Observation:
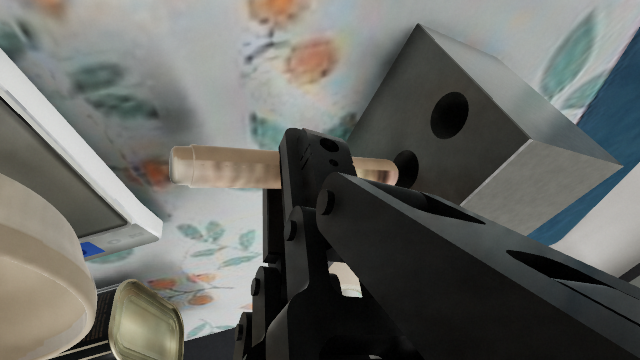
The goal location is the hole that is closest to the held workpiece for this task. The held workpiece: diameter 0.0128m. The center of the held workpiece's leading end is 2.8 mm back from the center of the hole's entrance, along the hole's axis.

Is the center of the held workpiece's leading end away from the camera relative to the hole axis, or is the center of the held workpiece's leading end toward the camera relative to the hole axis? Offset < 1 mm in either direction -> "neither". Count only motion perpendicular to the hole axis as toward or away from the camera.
Away
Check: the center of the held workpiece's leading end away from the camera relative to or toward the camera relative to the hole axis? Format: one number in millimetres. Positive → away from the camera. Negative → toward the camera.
+3.6
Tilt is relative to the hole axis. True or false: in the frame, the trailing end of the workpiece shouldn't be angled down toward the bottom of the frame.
True
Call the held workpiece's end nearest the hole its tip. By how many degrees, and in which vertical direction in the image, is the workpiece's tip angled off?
5° up
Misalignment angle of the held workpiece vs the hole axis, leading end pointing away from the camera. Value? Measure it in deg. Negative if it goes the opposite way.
+6
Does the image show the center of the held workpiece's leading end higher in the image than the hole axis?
No
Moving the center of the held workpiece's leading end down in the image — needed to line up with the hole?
No
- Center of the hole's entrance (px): [403, 170]
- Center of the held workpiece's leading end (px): [392, 175]
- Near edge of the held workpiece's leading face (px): [401, 176]
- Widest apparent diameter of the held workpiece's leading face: 24 px
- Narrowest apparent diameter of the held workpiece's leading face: 17 px
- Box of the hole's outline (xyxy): [390, 149, 418, 191]
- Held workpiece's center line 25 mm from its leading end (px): [344, 172]
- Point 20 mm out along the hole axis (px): [364, 163]
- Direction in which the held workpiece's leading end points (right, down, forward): [0.85, 0.03, 0.53]
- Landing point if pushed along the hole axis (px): [397, 175]
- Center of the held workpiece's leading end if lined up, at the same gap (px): [398, 169]
